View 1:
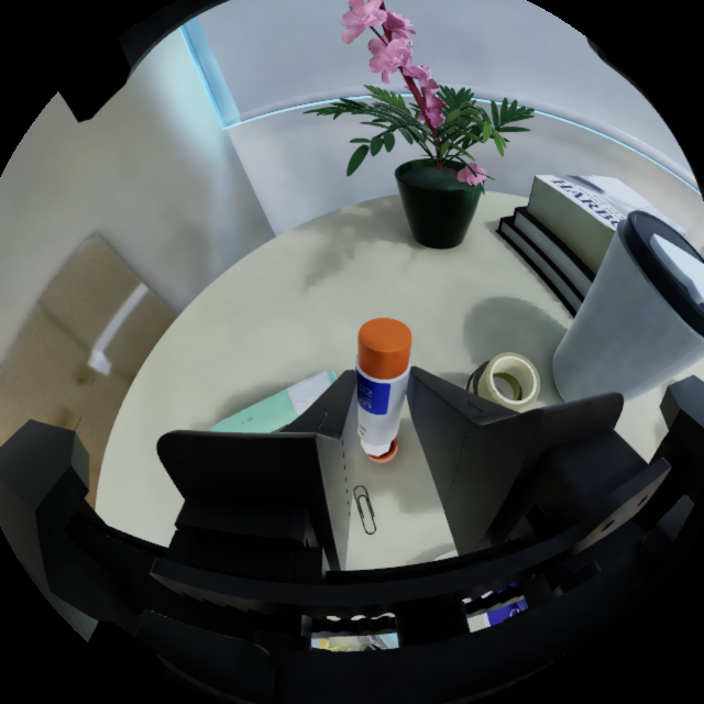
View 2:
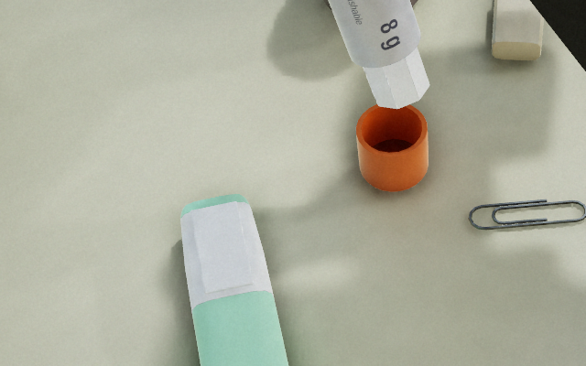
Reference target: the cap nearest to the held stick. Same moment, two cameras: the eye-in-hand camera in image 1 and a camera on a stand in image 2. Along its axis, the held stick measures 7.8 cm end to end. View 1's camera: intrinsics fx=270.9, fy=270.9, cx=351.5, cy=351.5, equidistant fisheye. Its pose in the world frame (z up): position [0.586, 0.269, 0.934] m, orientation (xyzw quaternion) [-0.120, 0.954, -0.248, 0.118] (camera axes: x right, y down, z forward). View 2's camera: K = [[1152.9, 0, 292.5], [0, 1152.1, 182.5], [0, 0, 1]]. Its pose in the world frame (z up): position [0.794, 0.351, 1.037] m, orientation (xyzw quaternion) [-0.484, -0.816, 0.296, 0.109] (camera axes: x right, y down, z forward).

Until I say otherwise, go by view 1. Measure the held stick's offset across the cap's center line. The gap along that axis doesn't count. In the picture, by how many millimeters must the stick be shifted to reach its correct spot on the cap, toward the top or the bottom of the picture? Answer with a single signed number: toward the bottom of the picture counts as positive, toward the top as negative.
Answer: -3.7 mm

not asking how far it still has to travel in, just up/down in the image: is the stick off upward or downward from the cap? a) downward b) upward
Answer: a

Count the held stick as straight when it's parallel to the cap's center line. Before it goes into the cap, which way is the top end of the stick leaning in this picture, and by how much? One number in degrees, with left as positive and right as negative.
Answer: -7.6°

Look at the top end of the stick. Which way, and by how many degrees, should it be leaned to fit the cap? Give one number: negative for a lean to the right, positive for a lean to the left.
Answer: +7.6°

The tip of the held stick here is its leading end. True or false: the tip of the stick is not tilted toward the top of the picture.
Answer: True

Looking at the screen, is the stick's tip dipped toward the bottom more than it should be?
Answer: Yes
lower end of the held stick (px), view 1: [376, 442]
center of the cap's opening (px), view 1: [379, 442]
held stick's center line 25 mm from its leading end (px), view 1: [378, 419]
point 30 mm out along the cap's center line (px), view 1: [375, 431]
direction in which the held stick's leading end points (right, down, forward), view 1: [0.03, 0.72, 0.69]
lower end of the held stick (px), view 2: [401, 89]
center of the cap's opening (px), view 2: [391, 128]
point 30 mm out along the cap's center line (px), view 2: [387, 61]
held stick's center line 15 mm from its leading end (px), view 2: [386, 48]
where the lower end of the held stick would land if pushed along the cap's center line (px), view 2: [403, 132]
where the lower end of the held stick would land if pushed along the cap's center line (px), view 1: [378, 448]
